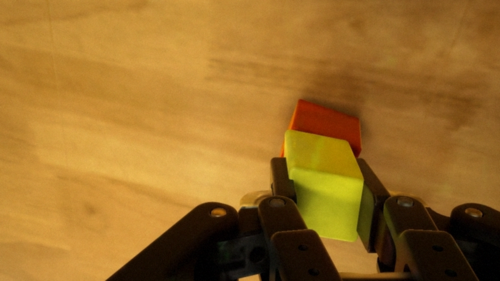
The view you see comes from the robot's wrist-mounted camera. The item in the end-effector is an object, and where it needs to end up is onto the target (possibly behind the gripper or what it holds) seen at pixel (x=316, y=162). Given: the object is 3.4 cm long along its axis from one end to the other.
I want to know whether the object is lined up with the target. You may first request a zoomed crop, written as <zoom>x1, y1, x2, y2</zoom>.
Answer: <zoom>240, 80, 420, 260</zoom>
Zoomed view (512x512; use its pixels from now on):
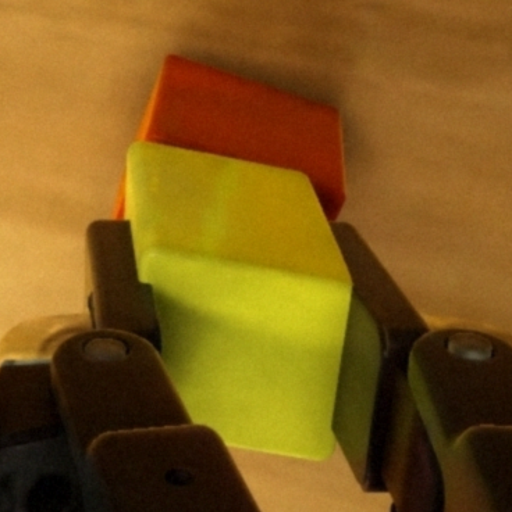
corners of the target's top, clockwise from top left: (148, 128), (349, 196), (281, 334), (95, 269)
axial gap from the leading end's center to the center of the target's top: 5.0 mm
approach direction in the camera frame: [0.20, -0.47, 0.86]
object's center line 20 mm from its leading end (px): (229, 304)
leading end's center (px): (212, 235)
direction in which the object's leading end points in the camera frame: [0.02, -0.44, 0.90]
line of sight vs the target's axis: 31°
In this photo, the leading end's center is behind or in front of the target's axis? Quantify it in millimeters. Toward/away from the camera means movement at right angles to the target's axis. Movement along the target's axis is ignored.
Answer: in front, 2.7 mm
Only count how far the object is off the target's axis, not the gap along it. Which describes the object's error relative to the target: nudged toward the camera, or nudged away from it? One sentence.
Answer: It's nudged toward the camera.
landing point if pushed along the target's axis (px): (214, 219)
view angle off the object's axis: 30°
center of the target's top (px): (217, 234)
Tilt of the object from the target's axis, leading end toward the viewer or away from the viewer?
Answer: away
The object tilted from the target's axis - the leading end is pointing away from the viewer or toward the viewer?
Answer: away
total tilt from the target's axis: 11°
